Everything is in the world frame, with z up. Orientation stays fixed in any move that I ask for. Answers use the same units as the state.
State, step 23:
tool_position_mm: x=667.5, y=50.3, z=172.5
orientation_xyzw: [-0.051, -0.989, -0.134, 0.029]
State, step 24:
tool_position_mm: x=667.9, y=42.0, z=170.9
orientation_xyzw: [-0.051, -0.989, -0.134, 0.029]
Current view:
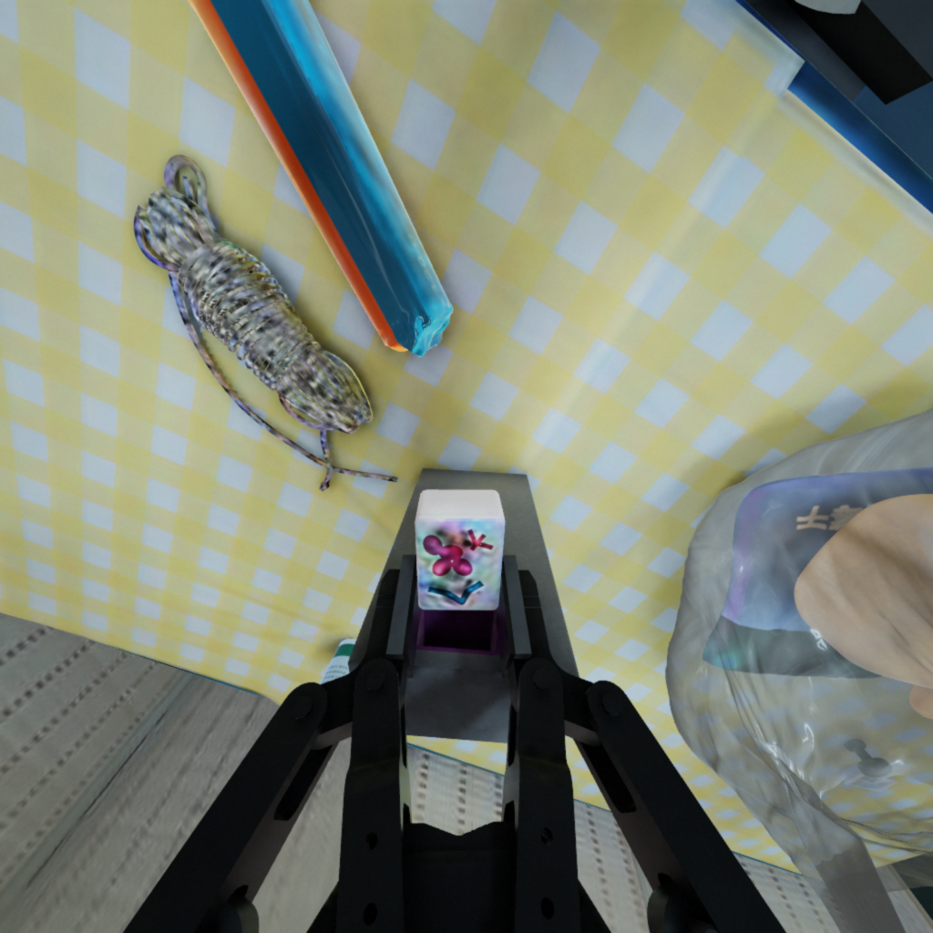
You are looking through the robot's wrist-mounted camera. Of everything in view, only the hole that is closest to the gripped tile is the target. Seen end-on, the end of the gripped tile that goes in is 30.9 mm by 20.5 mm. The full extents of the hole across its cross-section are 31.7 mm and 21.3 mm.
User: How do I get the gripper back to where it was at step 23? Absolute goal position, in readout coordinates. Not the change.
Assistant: x=667.5, y=50.3, z=172.5
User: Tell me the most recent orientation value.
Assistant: [-0.051, -0.989, -0.134, 0.029]
